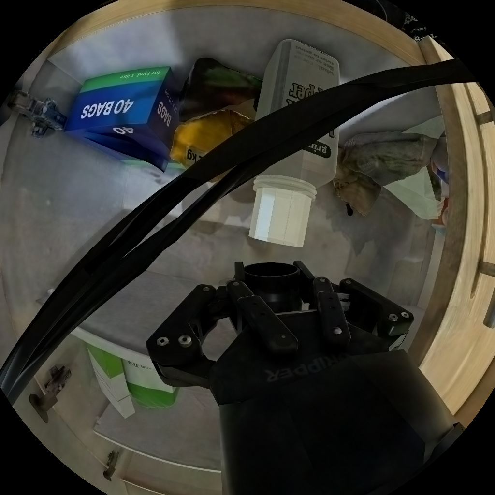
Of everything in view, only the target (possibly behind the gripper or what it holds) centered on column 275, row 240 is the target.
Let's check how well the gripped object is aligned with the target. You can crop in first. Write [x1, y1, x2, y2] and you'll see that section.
[210, 200, 330, 320]
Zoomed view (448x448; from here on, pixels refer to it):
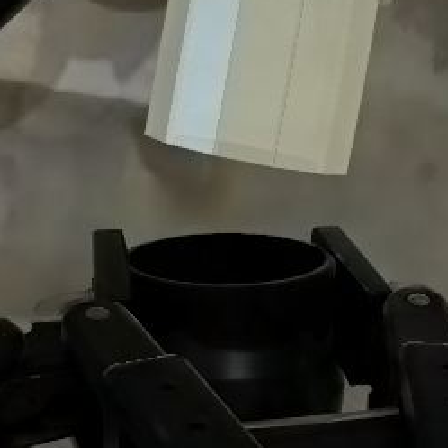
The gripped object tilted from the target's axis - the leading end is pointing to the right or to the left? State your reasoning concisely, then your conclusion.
Leading end at (226, 255)
30 mm back along its center line: (226, 383)
If it were straight, that would be at (199, 381)
The difference has a component of 26.3 px to the right
At about 4.41 px/mm, that's 26.3 / 4.41 = 6.0 mm
Its tail end leans asin(6.0 / 30) = 12° that way, so its leading end points to the left
Final answer: left
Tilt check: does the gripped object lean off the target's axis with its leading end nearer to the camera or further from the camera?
nearer
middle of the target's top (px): (245, 152)
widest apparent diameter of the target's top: 202 px
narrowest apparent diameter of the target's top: 17 px
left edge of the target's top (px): (145, 132)
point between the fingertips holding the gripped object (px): (216, 261)
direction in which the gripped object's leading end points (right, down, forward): [-0.03, -0.99, -0.15]
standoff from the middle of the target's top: 23.0 mm
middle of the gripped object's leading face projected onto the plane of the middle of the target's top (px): (247, 149)
